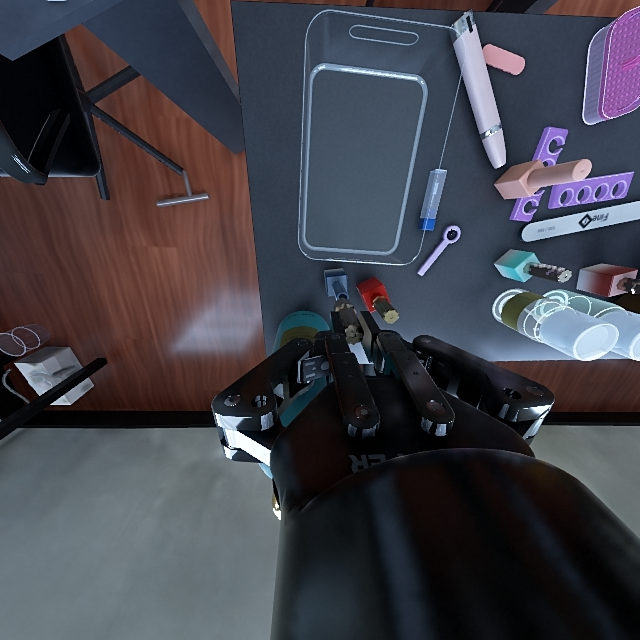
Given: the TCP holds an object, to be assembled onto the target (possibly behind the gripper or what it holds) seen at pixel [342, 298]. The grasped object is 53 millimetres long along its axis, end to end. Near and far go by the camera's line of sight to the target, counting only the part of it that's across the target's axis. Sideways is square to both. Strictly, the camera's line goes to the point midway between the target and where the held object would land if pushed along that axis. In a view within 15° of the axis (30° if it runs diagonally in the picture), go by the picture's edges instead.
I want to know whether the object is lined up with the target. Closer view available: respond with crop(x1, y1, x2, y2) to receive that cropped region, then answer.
crop(300, 250, 400, 350)
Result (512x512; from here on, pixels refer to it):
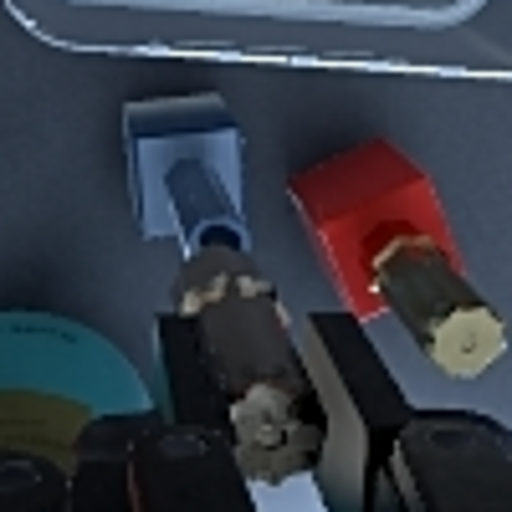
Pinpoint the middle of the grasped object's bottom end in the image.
(217, 289)
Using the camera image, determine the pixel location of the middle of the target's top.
(218, 248)
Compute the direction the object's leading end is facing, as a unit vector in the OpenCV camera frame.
[-0.05, -0.42, 0.90]
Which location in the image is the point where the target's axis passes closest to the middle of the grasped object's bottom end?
(244, 310)
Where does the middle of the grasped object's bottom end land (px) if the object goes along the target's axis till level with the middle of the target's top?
(195, 229)
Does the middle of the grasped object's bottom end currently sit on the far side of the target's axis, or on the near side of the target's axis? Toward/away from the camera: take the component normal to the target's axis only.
near side
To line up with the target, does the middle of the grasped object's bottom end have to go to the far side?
yes
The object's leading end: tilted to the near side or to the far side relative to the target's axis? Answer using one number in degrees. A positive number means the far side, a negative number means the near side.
-2
